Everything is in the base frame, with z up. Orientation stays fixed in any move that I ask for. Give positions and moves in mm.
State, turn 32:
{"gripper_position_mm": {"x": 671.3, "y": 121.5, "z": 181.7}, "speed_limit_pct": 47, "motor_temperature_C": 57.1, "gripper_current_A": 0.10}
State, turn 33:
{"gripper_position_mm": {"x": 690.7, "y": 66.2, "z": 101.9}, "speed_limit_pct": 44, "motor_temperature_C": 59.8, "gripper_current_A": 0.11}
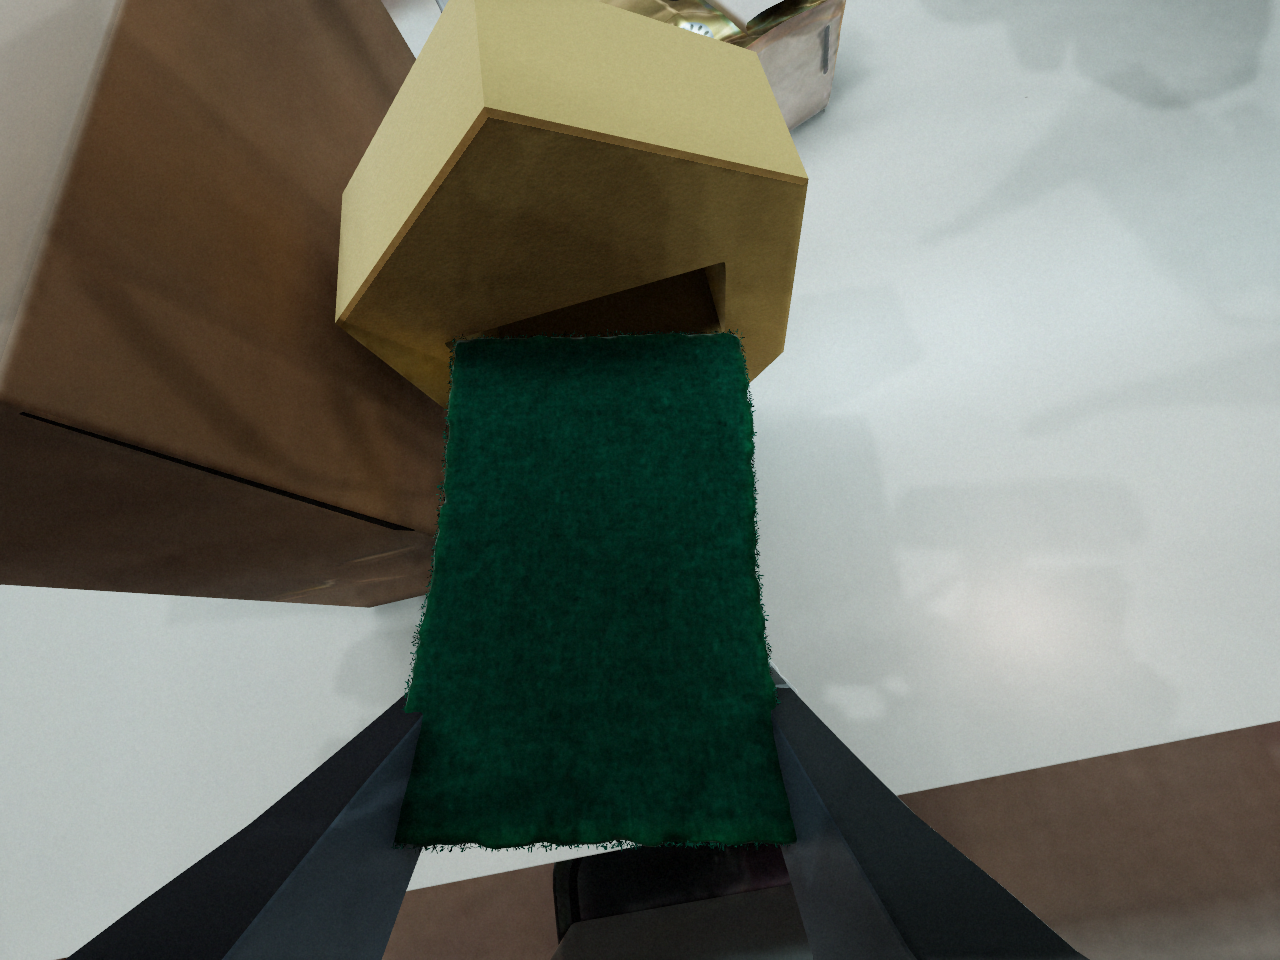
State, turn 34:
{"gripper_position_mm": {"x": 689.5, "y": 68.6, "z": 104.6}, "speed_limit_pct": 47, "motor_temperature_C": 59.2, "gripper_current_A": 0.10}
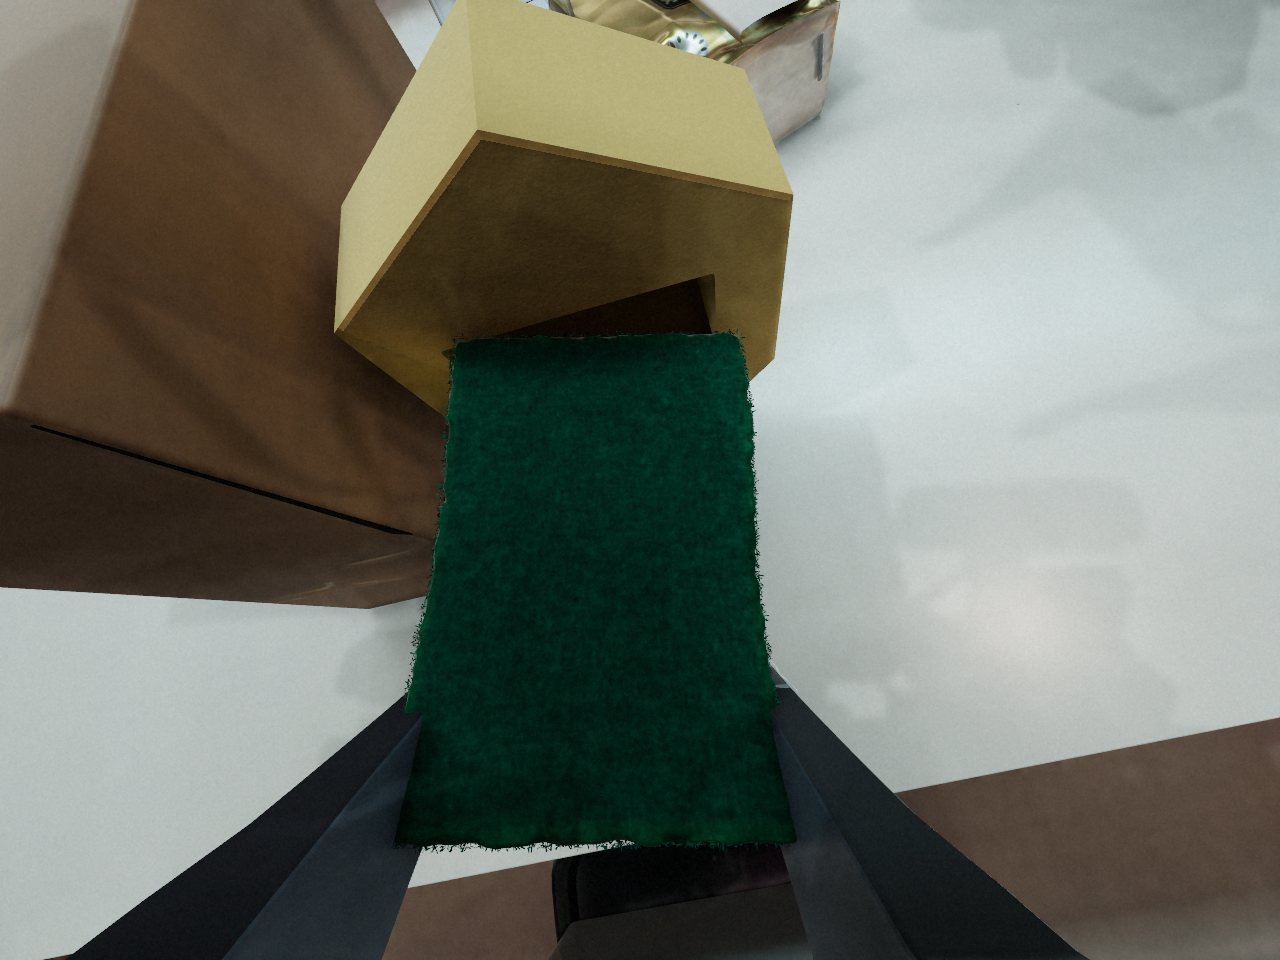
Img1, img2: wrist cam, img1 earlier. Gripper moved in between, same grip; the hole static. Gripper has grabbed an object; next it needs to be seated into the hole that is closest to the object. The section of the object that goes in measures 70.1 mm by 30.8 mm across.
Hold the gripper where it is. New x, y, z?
{"x": 689.5, "y": 68.6, "z": 104.6}

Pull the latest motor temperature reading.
59.2 C
